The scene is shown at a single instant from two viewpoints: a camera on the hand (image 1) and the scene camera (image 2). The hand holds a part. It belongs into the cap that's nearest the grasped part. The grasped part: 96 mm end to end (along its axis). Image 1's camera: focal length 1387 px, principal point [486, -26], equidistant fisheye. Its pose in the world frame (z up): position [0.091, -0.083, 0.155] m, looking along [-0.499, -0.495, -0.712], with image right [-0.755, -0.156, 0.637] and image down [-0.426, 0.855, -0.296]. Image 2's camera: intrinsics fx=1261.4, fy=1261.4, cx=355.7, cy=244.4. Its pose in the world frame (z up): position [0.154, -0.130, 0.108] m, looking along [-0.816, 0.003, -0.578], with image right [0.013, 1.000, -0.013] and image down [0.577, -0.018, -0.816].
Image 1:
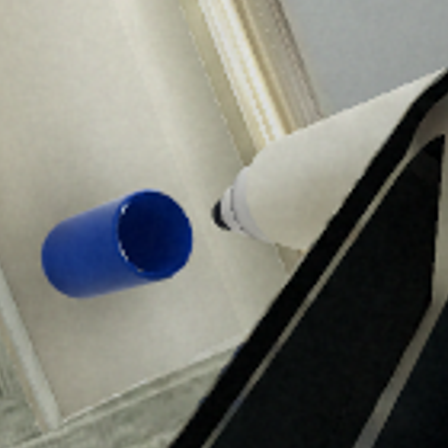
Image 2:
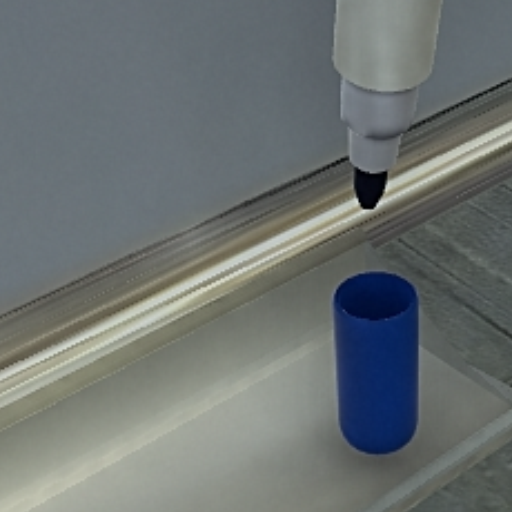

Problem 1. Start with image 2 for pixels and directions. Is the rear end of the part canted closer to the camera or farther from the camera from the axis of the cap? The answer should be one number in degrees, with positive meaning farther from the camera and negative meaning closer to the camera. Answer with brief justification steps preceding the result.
Leading end at [367, 207]
20 mm back along its center line: [382, 66]
If it were straight, that would be at [365, 55]
The difference has a component of 9.0 px closer to the camera
At about 4.21 px/mm, that's 9.0 / 4.21 = 2.1 mm
Its rear end leans asin(2.1 / 20) = 6° that way, so its leading end points farther from the camera
So: -6
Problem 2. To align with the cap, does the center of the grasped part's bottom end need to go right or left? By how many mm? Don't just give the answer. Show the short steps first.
Leading end at [367, 207], cap at [375, 296]
Gap along the axis ≈ 11.9 mm
Pushed straight in, it lands at [368, 287]
Its miss has a component of 7.1 px left
Scale that way ≈ 8.09 px/mm
Offset = 7.1 / 8.09 = 0.9 mm
So: right, 0.9 mm
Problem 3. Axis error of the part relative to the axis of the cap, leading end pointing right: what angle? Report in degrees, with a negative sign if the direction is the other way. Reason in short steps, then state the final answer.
Leading end at [367, 207]
20 mm back along its center line: [382, 66]
If it were straight, that would be at [365, 55]
The difference has a component of 16.3 px right
At about 9.19 px/mm, that's 16.3 / 9.19 = 1.8 mm
Its rear end leans asin(1.8 / 20) = 5° that way, so its leading end points left
So: -5
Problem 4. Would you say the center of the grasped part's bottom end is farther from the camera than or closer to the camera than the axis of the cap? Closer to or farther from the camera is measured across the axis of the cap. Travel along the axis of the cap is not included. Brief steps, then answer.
Image 2: leading end at [367, 207], cap at [375, 296]
Image 1: leading end at [218, 216], cap at [154, 234]
Let g be the gap along the axis, d the offset away from image 2's camera, and s the offset to the right in image 2
s ≈ -0.9 mm
In image 2 it looks 10.5 mm out along the axis: 0.79 g + 0.61 d = 10.5
In image 1 it looks 0.3 mm across the axis (down is positive): 0.61 d + 0.79 s = 0.3
Solving: g = 12.0 mm, d = 1.7 mm
So: farther
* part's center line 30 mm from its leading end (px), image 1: [342, 178]
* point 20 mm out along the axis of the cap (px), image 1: [240, 206]
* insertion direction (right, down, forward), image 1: [-0.64, 0.30, 0.71]
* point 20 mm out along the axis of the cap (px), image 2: [374, 157]
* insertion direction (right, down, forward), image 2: [0.01, 0.82, 0.58]
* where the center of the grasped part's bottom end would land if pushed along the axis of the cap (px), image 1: [168, 232]
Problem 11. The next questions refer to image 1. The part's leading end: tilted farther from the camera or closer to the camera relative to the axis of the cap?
farther
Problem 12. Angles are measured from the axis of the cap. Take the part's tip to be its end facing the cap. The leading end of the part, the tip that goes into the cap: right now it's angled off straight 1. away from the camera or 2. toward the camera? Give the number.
1
